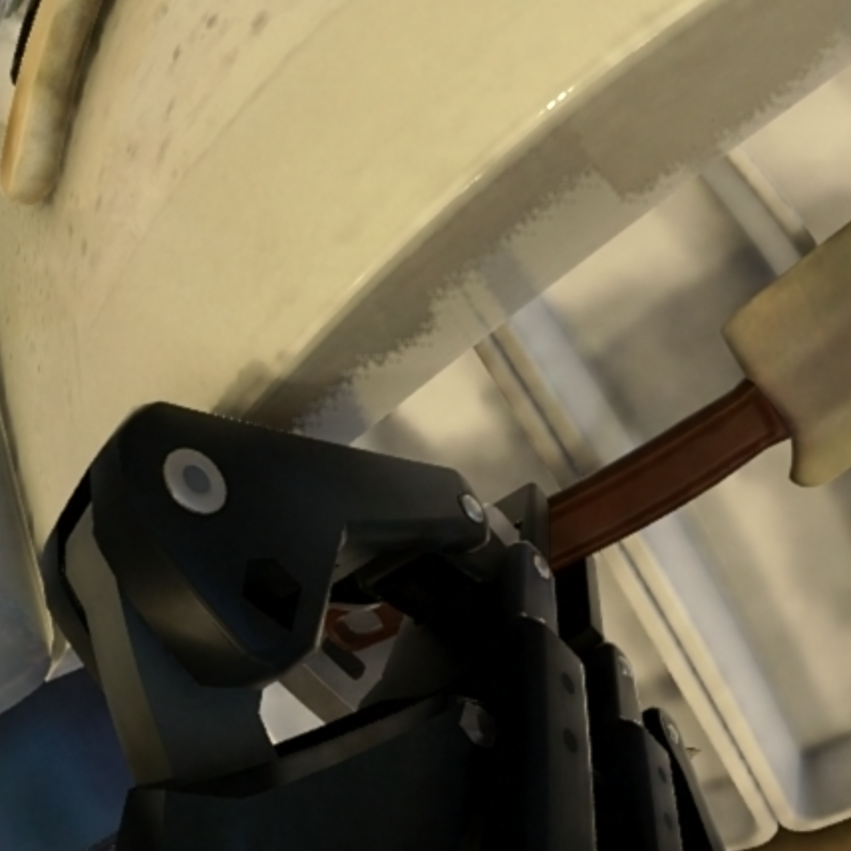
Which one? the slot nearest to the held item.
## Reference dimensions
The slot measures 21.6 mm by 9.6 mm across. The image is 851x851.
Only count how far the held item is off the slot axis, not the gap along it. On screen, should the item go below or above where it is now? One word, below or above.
below
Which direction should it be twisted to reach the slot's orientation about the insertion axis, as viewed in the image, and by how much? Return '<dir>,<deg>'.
counterclockwise,8
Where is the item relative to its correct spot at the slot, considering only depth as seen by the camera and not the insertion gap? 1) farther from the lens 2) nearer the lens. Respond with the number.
2
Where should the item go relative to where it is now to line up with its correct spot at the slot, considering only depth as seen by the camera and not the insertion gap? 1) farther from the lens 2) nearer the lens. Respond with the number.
1
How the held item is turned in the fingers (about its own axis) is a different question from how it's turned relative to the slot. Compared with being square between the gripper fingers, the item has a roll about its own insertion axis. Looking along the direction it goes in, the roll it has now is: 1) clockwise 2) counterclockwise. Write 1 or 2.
1
